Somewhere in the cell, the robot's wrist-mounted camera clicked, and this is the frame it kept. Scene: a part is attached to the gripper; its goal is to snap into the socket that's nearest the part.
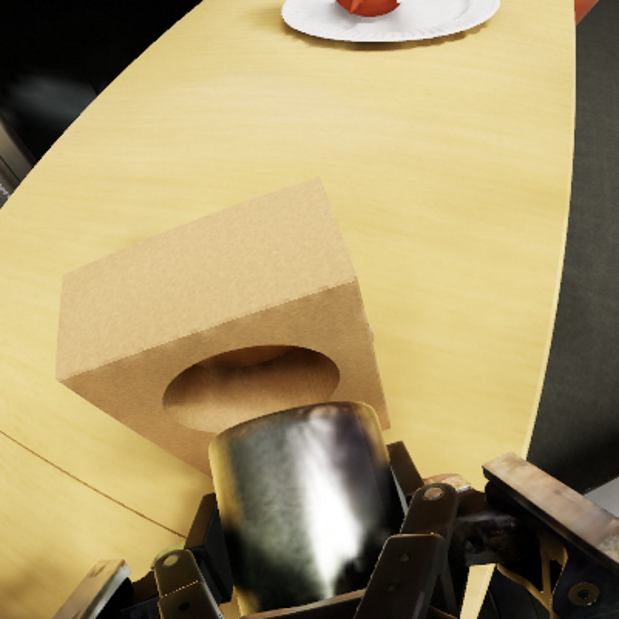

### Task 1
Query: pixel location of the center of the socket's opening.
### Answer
[252, 395]
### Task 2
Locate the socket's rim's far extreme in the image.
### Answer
[261, 429]
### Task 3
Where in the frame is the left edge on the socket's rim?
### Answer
[164, 413]
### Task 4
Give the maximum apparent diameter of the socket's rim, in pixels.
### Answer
179
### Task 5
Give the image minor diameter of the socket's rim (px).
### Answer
83
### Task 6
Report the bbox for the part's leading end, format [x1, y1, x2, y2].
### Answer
[209, 398, 371, 448]
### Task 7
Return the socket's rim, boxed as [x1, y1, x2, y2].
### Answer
[162, 344, 339, 432]
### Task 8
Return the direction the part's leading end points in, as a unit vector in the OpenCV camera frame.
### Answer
[-0.23, -0.92, 0.31]
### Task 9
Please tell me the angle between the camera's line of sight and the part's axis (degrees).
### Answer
79
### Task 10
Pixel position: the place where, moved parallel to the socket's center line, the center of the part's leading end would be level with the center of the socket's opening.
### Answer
[284, 397]
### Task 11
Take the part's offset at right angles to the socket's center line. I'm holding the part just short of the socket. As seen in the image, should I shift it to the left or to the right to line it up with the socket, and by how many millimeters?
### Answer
To the left, 10.4 mm
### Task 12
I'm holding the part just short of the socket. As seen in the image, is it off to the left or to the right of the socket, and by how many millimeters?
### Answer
To the right, 10.4 mm
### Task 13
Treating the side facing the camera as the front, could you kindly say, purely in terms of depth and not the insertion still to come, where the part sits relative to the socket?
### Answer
Behind it
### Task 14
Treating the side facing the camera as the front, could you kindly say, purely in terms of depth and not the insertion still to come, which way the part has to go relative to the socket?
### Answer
Toward the front
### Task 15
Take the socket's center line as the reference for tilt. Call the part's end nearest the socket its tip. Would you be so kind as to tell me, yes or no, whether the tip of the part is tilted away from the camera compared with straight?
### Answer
No
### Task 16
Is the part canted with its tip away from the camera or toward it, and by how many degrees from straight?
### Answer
Tip toward the camera, 11°
